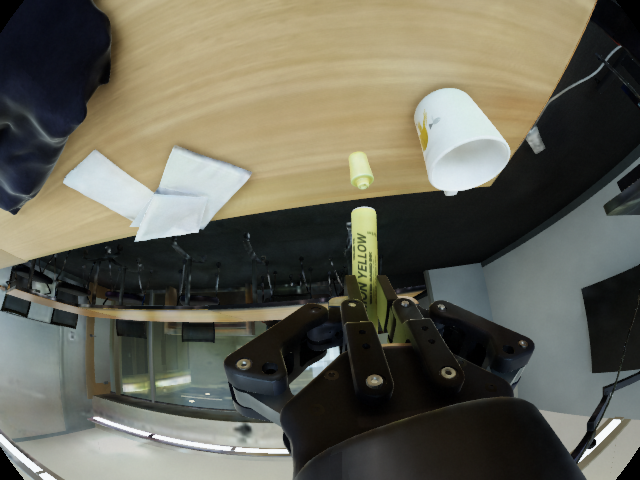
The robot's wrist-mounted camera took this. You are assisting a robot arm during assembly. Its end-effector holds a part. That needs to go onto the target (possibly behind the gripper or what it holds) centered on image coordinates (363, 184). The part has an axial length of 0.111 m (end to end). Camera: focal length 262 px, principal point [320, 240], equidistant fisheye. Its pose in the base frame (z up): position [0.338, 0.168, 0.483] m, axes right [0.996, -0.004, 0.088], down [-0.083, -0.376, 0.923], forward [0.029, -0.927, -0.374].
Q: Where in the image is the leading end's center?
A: [363, 211]

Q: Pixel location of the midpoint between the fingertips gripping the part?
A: [364, 288]

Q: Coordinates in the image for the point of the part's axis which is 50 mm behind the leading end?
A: [365, 278]

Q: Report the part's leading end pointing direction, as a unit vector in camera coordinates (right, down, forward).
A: [0.03, -0.94, 0.34]

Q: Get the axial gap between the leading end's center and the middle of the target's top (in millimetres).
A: 23 mm

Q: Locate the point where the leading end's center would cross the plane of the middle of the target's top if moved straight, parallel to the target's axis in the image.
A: [358, 185]

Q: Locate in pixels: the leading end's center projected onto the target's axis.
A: [368, 210]

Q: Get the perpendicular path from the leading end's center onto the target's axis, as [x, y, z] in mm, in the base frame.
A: [3.5, 0.7, 0.0]

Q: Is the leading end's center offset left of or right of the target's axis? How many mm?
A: left, 4 mm

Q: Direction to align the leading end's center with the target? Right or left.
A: right

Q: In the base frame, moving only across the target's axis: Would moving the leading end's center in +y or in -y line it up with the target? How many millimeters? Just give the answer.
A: +y, 1 mm

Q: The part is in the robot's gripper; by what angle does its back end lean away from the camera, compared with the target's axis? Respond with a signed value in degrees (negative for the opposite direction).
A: 0.4

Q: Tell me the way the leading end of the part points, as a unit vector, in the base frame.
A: [0.12, 0.04, -0.99]

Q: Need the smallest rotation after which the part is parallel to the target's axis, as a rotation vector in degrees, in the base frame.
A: [-2, 7, 0]

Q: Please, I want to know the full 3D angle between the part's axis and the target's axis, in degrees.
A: 7.2°
